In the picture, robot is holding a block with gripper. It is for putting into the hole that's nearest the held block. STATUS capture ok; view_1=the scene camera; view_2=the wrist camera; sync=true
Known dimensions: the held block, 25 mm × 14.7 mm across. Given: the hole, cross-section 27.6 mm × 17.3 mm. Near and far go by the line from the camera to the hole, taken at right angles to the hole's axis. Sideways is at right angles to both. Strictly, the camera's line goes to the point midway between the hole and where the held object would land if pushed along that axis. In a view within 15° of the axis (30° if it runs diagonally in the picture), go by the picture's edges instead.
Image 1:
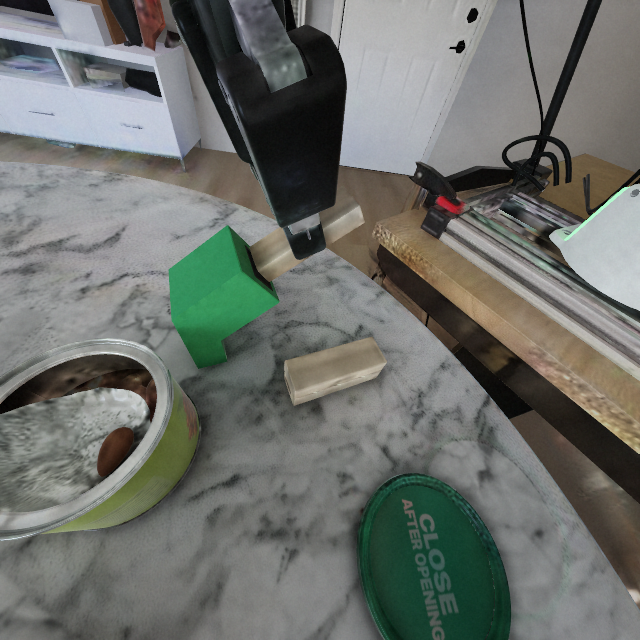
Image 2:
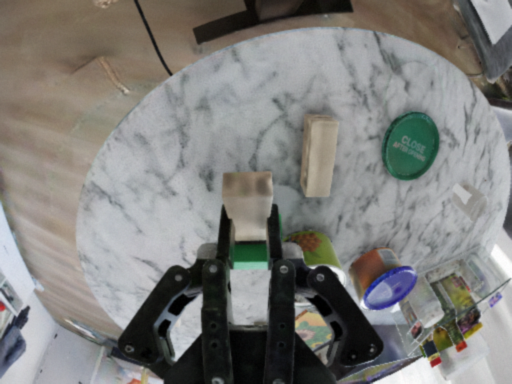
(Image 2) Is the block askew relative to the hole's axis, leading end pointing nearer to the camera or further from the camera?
nearer
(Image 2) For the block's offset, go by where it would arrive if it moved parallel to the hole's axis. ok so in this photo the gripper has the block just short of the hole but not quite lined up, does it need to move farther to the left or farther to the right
farther to the right
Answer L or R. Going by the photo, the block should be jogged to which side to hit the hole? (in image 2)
R
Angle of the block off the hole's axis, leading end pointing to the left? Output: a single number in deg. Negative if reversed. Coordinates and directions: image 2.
0
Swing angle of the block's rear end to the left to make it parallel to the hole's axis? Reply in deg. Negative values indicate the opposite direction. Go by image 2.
0
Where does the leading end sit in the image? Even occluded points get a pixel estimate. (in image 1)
[258, 264]
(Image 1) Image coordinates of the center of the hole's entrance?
[258, 268]
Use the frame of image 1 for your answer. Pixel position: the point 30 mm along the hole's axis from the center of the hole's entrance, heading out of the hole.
[294, 243]
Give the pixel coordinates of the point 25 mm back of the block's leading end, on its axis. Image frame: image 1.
[289, 245]
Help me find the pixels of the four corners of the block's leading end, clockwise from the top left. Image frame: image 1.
[248, 246], [260, 259], [269, 282], [257, 271]
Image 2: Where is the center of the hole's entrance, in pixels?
[253, 231]
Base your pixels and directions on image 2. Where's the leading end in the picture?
[250, 232]
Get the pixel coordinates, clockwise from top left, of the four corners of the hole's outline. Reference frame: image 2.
[236, 222], [270, 221], [271, 242], [236, 242]
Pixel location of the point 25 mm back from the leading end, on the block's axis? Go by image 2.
[249, 220]
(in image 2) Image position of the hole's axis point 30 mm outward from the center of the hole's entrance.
[252, 220]
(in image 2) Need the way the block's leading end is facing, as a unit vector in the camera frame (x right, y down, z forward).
[0.00, 0.48, 0.88]
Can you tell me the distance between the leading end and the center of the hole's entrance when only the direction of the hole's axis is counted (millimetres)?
0.9
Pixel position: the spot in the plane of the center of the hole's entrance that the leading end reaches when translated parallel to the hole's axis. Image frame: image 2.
[250, 232]
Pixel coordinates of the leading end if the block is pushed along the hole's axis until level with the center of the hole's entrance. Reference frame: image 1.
[257, 265]
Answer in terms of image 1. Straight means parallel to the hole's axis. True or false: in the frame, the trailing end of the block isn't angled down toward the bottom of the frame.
False
